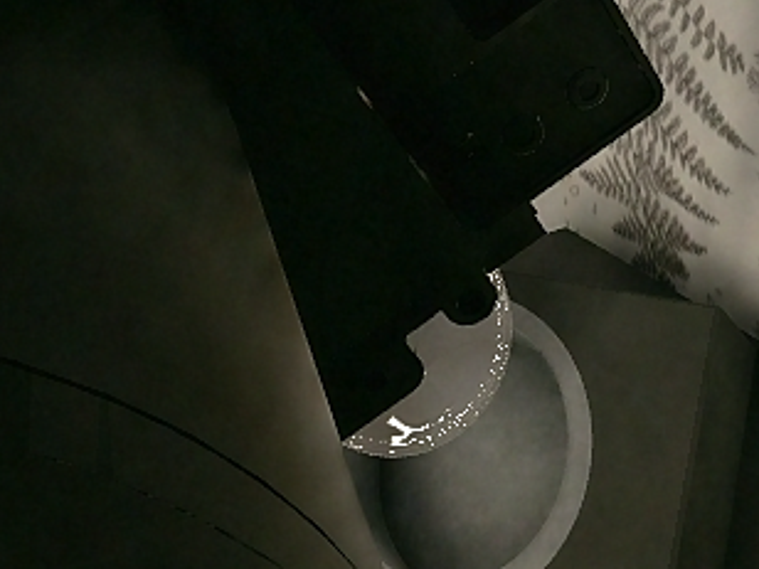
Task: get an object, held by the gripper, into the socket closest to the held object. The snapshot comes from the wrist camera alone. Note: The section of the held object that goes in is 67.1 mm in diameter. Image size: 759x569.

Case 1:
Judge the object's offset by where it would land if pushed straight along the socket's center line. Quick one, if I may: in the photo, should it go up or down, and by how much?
Down, 15.5 mm
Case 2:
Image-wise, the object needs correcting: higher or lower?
Lower
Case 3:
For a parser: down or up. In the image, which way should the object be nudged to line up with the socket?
down
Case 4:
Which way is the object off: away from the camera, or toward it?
away
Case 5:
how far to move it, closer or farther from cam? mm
closer, 20.1 mm
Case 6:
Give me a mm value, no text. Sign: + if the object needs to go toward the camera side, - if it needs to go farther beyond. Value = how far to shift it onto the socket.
20.1
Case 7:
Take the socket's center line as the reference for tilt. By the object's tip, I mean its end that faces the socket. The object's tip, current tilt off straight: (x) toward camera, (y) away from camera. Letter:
y
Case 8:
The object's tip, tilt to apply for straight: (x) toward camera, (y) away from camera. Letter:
x
